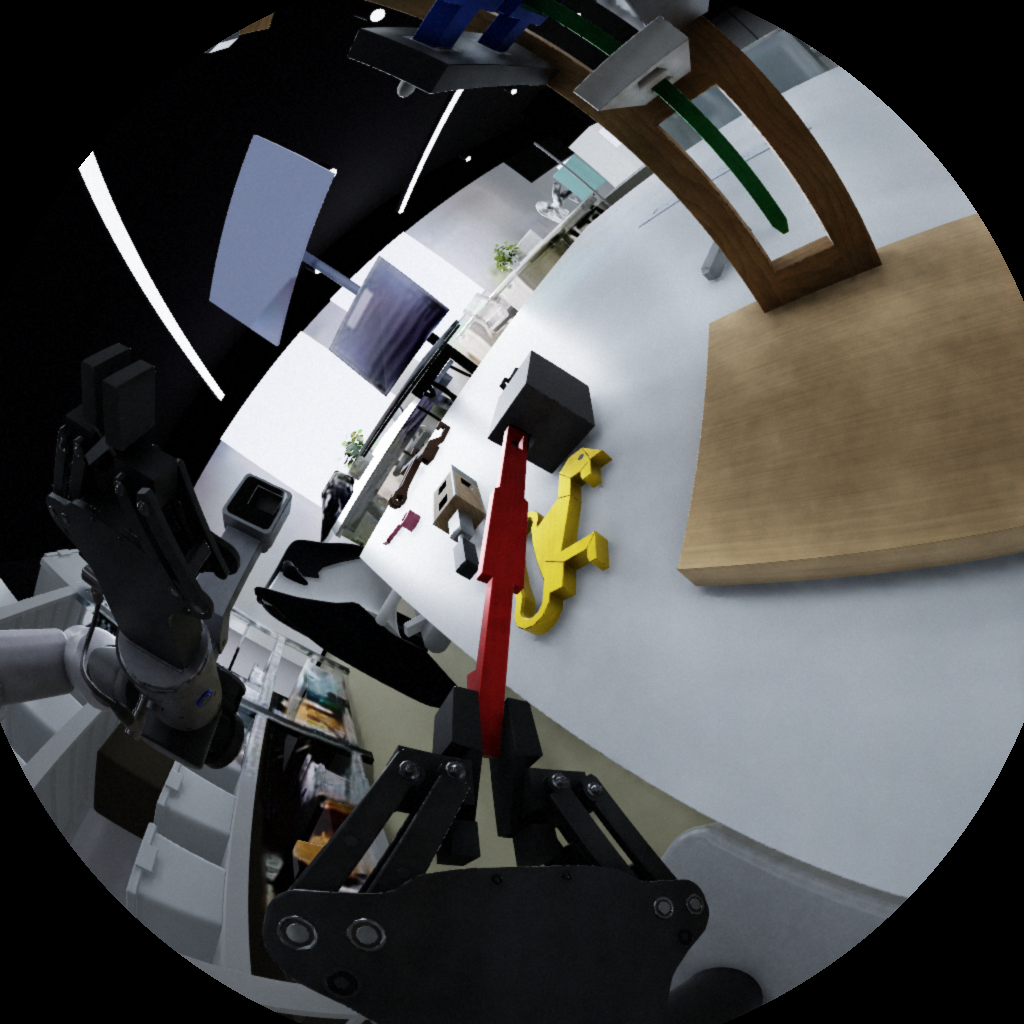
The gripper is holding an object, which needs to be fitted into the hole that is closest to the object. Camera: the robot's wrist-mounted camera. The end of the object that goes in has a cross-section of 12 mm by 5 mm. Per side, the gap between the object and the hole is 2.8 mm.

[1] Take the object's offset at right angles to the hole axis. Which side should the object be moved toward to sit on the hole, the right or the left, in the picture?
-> right
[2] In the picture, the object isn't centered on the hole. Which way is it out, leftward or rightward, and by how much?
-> Leftward, 2.1 mm
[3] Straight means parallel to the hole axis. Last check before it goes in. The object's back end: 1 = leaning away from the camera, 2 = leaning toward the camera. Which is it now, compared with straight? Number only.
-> 2
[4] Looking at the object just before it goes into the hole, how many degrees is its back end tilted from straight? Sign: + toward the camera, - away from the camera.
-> +2°
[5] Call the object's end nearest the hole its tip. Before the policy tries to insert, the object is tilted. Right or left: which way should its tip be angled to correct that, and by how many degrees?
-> Right, 2 degrees
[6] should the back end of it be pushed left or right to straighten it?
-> left
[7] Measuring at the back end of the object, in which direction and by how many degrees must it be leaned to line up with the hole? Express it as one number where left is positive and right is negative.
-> +2°
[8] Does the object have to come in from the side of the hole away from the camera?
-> No
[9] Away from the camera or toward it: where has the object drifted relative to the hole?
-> Toward it
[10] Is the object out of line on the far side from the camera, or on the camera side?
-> On the camera side, 5.7 mm.
